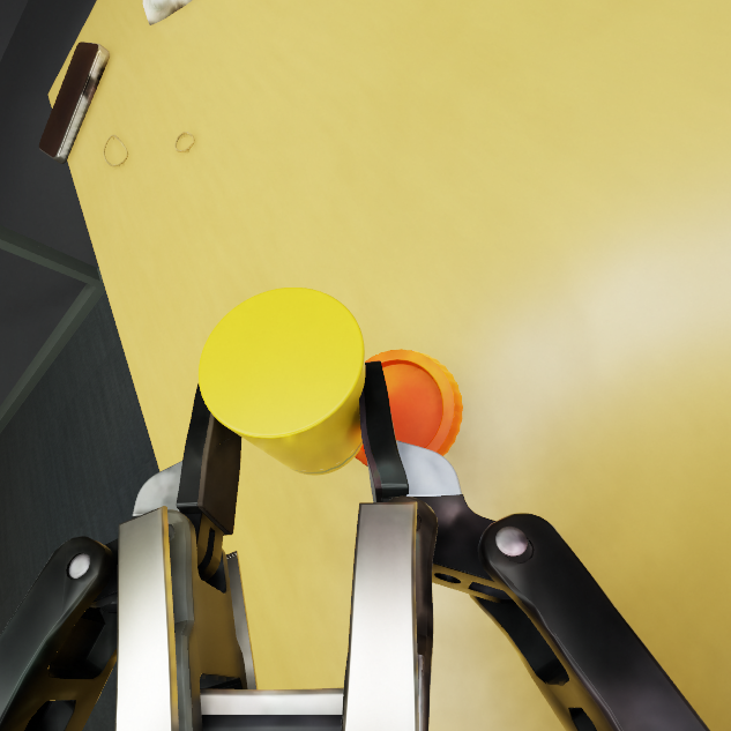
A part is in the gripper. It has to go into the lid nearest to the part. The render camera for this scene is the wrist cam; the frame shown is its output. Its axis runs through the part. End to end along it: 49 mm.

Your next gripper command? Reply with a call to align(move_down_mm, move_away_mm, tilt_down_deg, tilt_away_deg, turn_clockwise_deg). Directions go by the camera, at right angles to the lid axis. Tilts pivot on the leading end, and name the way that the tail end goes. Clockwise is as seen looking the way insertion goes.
align(-13.8, -11.4, 19, 17, 0)
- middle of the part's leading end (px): (317, 427)
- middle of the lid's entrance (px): (390, 409)
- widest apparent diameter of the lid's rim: 102 px
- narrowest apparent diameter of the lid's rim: 93 px
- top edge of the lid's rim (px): (405, 360)
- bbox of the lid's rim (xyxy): [346, 359, 441, 460]
